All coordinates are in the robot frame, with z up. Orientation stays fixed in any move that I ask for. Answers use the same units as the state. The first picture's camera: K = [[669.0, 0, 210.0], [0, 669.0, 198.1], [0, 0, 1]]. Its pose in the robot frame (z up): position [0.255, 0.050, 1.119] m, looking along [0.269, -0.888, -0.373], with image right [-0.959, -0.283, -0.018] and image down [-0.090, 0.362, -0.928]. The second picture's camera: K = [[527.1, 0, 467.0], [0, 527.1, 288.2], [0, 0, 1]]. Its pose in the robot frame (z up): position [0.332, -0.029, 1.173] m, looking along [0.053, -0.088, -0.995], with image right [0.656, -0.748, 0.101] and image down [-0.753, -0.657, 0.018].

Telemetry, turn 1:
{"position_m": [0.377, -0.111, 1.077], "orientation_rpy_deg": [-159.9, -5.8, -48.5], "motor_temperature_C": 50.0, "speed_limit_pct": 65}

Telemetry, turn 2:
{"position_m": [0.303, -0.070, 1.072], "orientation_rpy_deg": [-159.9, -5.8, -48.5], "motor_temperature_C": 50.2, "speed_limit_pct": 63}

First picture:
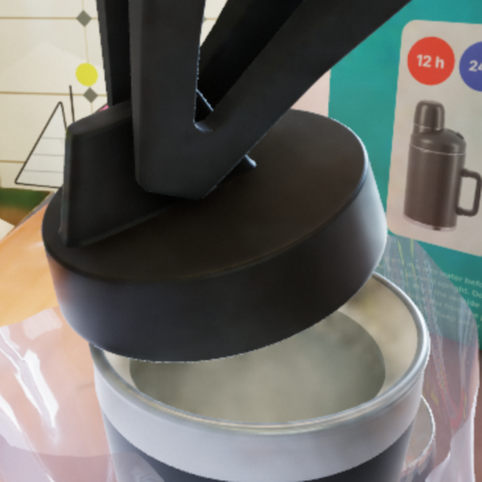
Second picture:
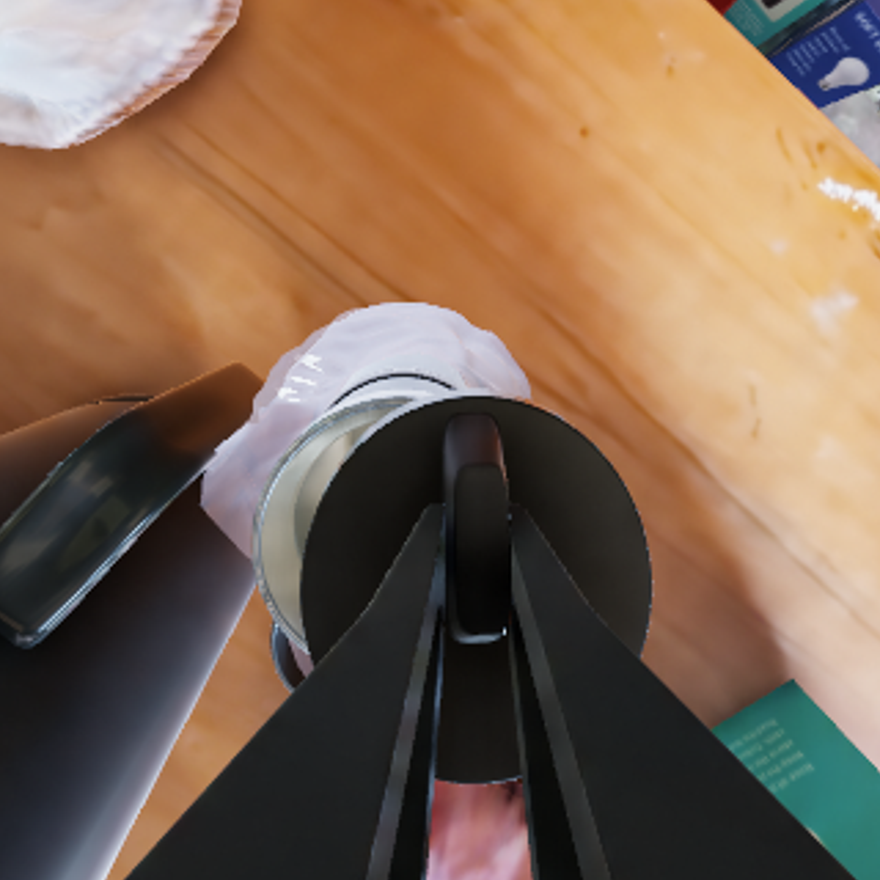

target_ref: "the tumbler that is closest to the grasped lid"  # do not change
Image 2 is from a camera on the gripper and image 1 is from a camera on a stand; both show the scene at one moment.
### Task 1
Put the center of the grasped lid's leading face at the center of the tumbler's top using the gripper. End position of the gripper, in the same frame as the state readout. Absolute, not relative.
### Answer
[0.291, -0.057, 1.063]
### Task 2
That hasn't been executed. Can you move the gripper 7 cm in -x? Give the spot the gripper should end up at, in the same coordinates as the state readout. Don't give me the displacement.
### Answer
[0.233, -0.070, 1.072]
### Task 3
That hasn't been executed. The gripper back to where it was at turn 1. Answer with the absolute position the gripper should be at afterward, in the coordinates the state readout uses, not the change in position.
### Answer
[0.377, -0.111, 1.077]
